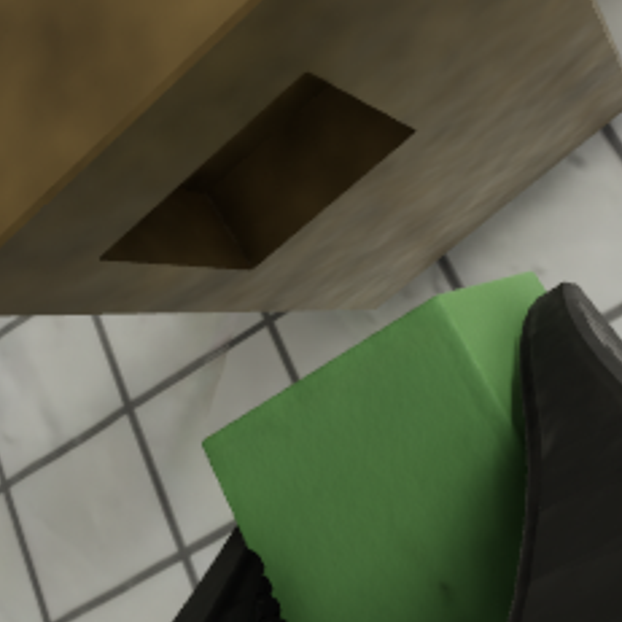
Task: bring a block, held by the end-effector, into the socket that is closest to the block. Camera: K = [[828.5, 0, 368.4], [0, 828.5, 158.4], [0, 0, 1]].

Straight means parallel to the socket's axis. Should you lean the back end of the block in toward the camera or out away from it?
toward

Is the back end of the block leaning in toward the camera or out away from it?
away

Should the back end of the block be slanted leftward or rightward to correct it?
It should be slanted rightward.

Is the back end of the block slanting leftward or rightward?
It slants leftward.
